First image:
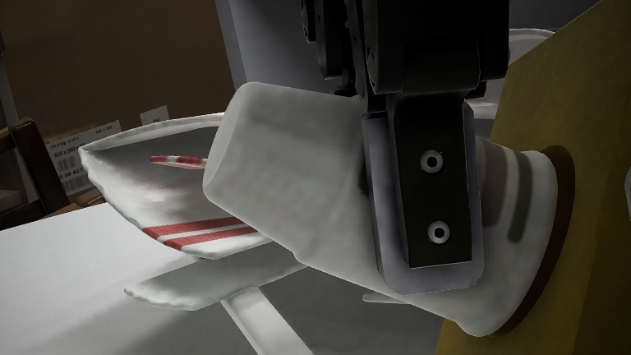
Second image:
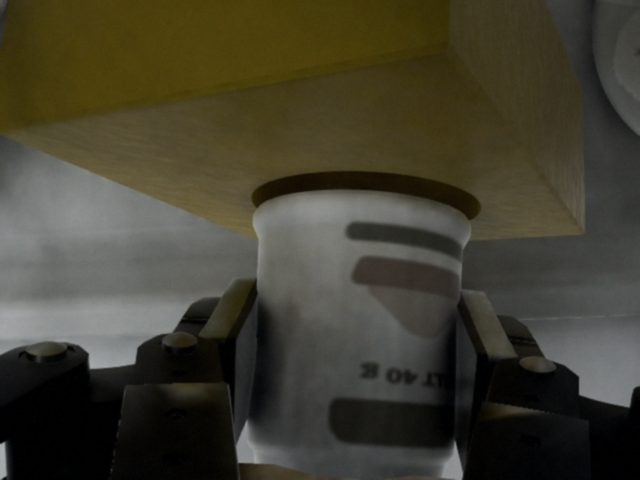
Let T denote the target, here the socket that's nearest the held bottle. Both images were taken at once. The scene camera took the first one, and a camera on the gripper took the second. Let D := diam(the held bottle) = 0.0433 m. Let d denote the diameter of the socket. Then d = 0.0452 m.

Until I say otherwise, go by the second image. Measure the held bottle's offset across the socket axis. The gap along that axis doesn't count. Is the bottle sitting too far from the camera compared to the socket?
Yes
